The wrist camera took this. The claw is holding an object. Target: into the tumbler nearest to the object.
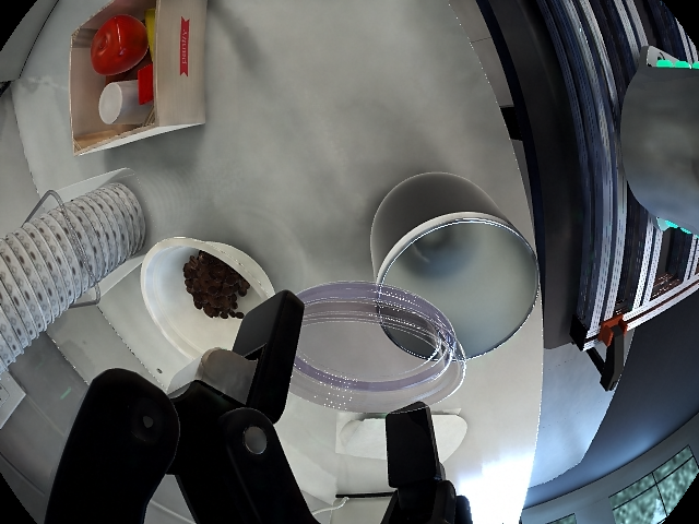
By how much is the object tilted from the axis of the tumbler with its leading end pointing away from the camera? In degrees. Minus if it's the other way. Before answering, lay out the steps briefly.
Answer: If it were straight, the object would be seen about 44° from end-on
It's seen about 57° from end-on
Its back end leans 57 - 44 = 13° farther from the camera, so its leading end points closer to the camera
Answer: -13
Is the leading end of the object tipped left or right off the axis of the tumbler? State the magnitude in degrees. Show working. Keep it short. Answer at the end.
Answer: Leading end at x=363, y=341
10 mm back along its center line: x=360, y=363
If it were straight, that would be at x=360, y=359
The difference has a component of 1.9 px left
At about 2.61 px/mm, that's 1.9 / 2.61 = 0.7 mm
Its back end leans asin(0.7 / 10) = 4° that way, so its leading end points right
Answer: Right, 4°
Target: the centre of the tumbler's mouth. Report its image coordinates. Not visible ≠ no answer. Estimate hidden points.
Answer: x=462, y=302
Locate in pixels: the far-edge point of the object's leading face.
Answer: x=378, y=379
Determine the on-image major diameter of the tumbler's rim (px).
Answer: 163 px
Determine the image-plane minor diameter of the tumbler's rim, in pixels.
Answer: 131 px
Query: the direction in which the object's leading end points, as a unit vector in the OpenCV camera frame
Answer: [0.13, -0.65, 0.75]
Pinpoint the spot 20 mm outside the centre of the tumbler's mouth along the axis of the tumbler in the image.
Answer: x=473, y=331
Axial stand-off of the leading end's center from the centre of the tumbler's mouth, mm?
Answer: 18.7 mm
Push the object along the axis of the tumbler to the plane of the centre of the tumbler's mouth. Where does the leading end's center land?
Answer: x=366, y=313
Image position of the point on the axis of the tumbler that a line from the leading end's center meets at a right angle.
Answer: x=472, y=329
